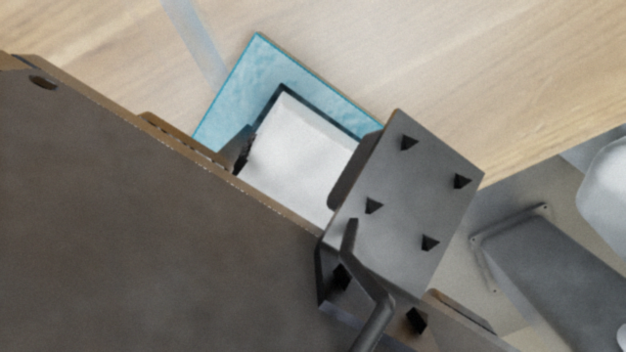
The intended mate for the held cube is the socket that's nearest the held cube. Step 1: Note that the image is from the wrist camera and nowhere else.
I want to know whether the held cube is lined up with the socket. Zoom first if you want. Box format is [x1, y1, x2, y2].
[130, 0, 450, 320]
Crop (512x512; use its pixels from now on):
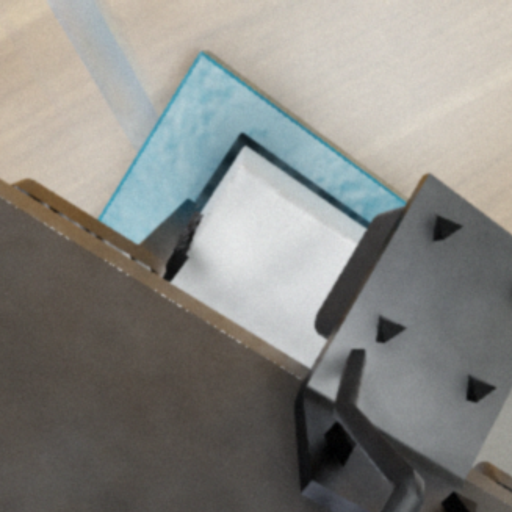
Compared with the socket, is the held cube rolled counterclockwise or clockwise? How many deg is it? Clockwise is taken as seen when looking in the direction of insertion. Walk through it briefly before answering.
Across its leading end, its midline runs from (196, 219) to (338, 311)
Matched to the socket, that would run from (196, 219) to (337, 311)
So it's rolled about 1° counterclockwise
Answer: 1° counterclockwise
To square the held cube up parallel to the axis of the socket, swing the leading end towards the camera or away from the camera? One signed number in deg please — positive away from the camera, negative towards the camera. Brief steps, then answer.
If it were straight, the held cube would be seen about 21° from end-on
It's seen about 16° from end-on
Its rear end leans 21 - 16 = 5° towards the camera, so its leading end points away from the camera
Answer: -5
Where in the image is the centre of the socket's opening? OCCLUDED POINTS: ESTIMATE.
(266, 258)
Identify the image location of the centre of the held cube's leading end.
(269, 267)
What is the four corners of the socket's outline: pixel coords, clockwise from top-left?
(241, 131), (390, 237), (287, 366), (142, 280)
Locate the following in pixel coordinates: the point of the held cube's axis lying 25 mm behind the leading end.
(271, 287)
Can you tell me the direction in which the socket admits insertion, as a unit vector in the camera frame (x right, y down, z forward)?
[-0.05, -0.38, 0.93]
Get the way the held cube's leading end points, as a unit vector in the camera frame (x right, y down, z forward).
[-0.07, -0.30, 0.95]
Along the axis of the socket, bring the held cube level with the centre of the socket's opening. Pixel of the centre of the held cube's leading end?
(269, 259)
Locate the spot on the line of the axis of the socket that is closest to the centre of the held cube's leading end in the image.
(266, 266)
